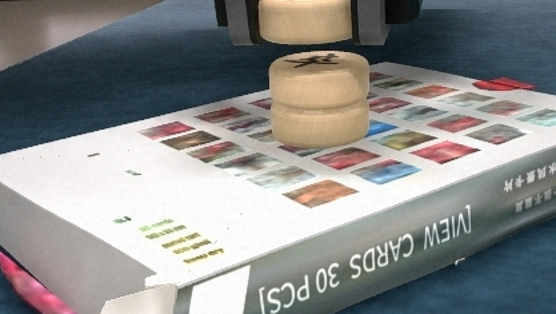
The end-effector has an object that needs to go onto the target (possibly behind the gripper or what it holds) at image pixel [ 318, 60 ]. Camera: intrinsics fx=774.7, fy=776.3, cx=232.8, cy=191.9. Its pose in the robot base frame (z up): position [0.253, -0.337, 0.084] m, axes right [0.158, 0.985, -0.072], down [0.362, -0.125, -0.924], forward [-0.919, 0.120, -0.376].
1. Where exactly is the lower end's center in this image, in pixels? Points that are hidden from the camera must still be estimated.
(311, 35)
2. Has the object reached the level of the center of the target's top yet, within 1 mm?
no
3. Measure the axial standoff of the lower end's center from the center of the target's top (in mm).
7.7
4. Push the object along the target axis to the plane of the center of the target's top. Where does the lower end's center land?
(312, 66)
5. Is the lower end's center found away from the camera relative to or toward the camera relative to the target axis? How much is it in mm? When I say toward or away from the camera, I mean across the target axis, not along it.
5.8 mm toward
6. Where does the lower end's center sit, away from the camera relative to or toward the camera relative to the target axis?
toward
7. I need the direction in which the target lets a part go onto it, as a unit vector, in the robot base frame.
[0.00, 0.00, -1.00]
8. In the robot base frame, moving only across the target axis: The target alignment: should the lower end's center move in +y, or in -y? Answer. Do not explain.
+y
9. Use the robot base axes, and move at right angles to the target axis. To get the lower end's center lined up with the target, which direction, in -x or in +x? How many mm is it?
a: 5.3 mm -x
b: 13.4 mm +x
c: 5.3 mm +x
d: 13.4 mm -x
a
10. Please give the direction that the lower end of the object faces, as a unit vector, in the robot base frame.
[0.00, 0.00, -1.00]
